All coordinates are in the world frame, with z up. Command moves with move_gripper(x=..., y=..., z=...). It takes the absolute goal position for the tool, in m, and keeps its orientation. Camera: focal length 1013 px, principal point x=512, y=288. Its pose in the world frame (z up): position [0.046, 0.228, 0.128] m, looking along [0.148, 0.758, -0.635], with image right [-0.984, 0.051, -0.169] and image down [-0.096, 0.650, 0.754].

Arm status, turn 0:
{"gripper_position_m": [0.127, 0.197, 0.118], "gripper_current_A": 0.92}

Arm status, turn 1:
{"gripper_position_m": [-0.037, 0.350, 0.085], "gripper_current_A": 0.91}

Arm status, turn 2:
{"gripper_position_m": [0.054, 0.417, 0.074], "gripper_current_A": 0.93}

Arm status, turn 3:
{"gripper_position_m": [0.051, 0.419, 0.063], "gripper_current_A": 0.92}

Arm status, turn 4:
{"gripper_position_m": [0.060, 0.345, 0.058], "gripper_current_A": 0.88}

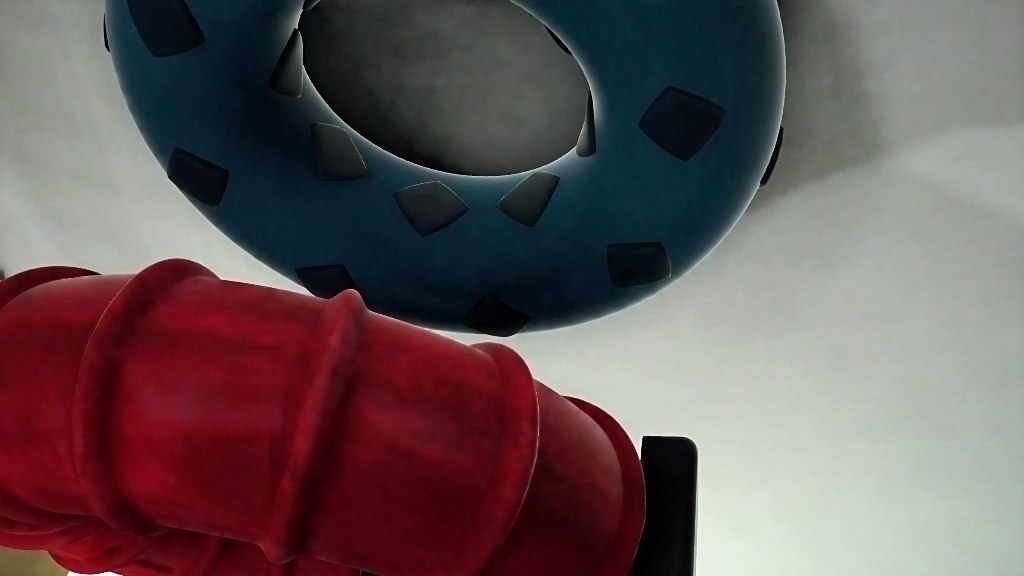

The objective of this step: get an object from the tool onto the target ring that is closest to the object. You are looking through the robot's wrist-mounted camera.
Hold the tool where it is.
move_gripper(x=0.060, y=0.345, z=0.058)

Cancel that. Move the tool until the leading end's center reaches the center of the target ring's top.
move_gripper(x=0.050, y=0.322, z=0.034)

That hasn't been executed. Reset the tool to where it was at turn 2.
move_gripper(x=0.054, y=0.417, z=0.074)
